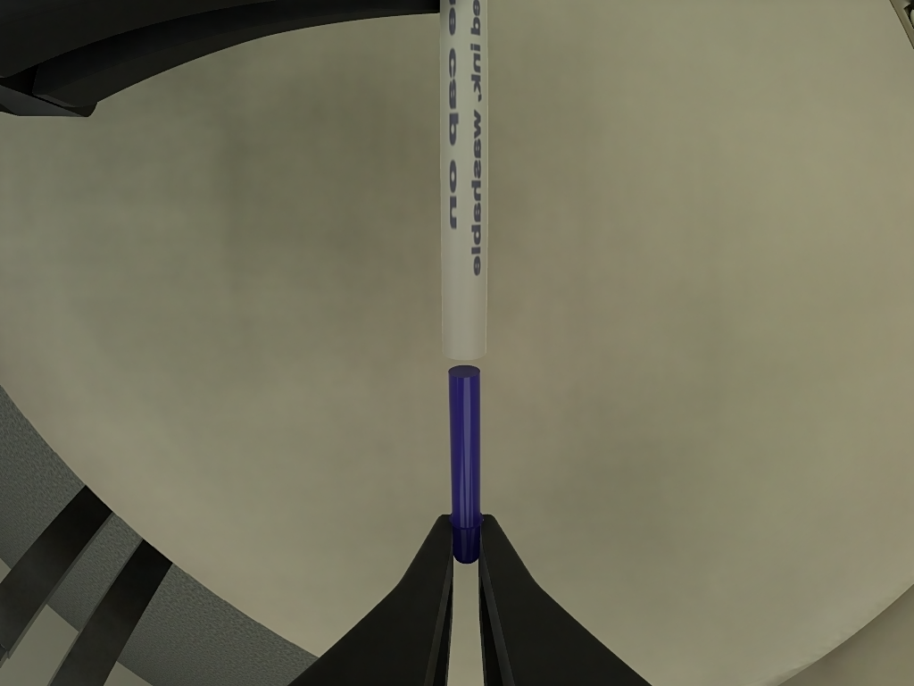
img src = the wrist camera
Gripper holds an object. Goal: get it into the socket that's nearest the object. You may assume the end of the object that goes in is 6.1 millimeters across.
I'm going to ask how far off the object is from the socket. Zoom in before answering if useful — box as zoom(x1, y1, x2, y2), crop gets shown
zoom(350, 290, 550, 490)
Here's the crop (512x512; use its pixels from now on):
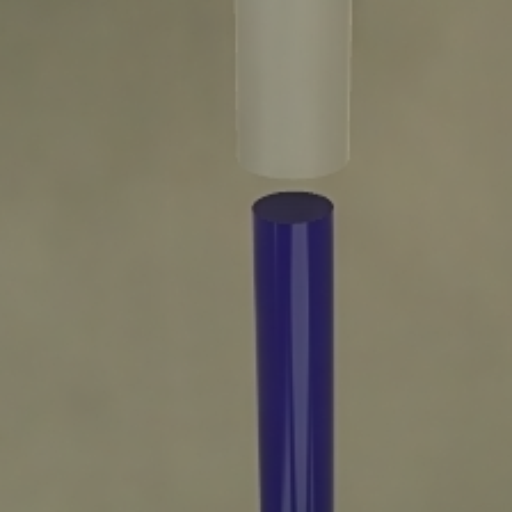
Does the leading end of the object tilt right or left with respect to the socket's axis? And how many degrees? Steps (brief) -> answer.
Leading end at (292, 206)
20 mm back along its center line: (296, 433)
If it were straight, that would be at (292, 432)
The difference has a component of 3.9 px right
At about 12.38 px/mm, that's 3.9 / 12.38 = 0.3 mm
Its back end leans asin(0.3 / 20) = 1° that way, so its leading end points left
=> Left, 1°
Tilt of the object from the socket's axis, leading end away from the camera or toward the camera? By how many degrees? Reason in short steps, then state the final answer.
Leading end at (292, 206)
20 mm back along its center line: (296, 433)
If it were straight, that would be at (292, 432)
The difference has a component of 1.1 px toward the camera
At about 7.04 px/mm, that's 1.1 / 7.04 = 0.2 mm
Its back end leans asin(0.2 / 20) = 1° that way, so its leading end points away from the camera
=> Away, 1°
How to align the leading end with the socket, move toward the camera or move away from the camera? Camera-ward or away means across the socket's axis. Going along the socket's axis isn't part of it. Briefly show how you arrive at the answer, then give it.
Leading end at (292, 206), socket at (293, 157)
Gap along the axis ≈ 3.1 mm
Pushed straight in, it lands at (292, 167)
Its miss has a component of 9.5 px toward the camera
Scale that way ≈ 5.04 px/mm
Offset = 9.5 / 5.04 = 1.9 mm
=> Away
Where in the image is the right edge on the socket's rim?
(339, 157)
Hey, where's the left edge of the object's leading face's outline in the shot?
(251, 207)
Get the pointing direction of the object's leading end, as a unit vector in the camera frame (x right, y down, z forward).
[-0.02, -0.94, -0.34]
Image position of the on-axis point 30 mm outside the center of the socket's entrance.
(292, 484)
